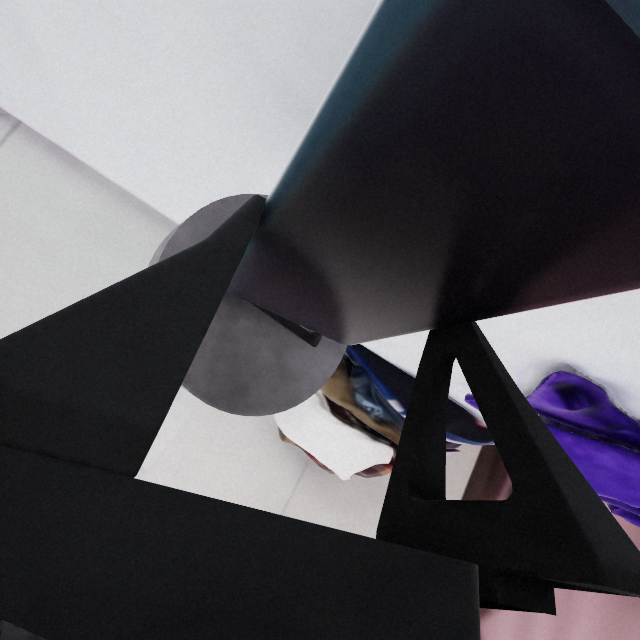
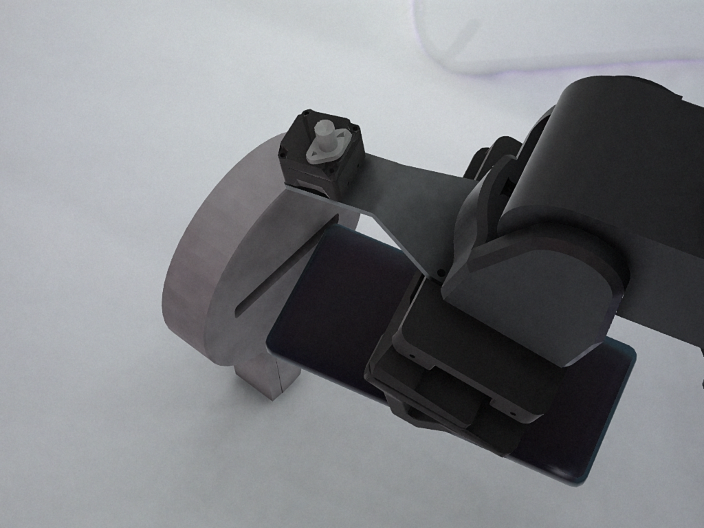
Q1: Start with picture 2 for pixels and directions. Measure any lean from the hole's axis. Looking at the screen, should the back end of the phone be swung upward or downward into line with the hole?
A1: downward
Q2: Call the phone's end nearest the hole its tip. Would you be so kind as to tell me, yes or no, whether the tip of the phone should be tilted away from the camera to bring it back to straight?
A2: Yes
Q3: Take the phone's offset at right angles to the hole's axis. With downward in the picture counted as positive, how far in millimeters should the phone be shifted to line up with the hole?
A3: -5.1 mm
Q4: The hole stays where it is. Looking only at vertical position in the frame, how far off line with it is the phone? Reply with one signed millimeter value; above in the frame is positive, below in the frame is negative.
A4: -5.1 mm
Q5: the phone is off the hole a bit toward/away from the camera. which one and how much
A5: toward, 2.7 mm
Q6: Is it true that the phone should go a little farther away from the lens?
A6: Yes
